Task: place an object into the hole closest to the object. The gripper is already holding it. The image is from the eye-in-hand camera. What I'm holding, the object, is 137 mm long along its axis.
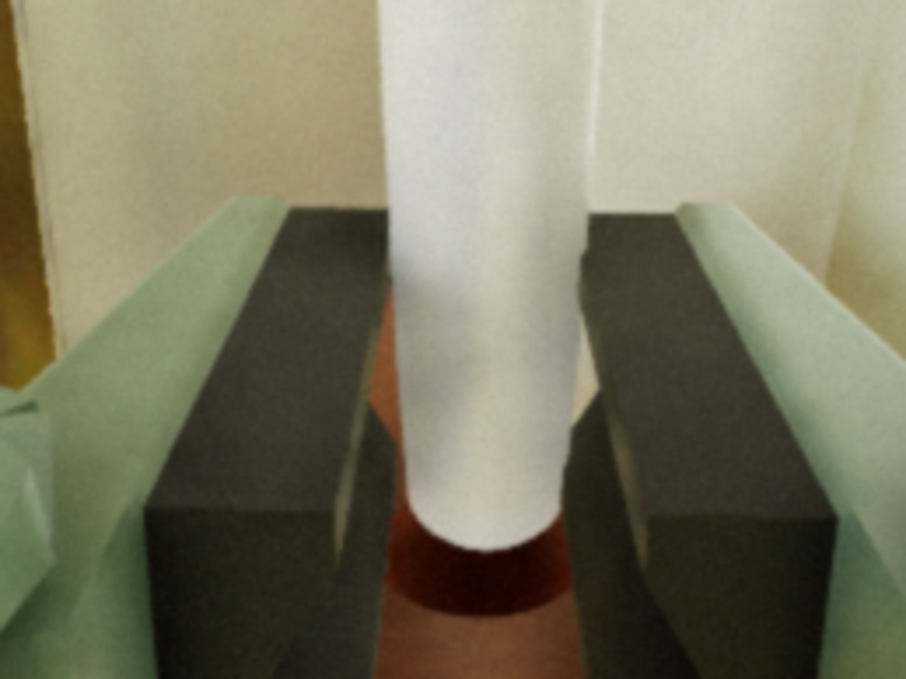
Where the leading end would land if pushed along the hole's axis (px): [485, 548]
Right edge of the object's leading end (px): [564, 503]
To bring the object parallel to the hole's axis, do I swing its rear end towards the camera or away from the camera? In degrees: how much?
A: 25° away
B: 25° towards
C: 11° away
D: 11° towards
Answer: C
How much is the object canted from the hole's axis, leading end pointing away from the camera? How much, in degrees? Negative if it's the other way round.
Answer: 11
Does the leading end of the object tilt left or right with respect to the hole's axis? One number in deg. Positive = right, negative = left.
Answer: 1
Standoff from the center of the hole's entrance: 0.0045 m
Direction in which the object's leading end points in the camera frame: [0.00, 0.71, 0.70]
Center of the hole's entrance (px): [483, 547]
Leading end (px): [486, 502]
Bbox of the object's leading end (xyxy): [409, 448, 563, 561]
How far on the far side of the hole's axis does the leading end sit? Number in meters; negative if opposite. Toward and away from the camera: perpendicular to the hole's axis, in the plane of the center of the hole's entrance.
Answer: -0.0002
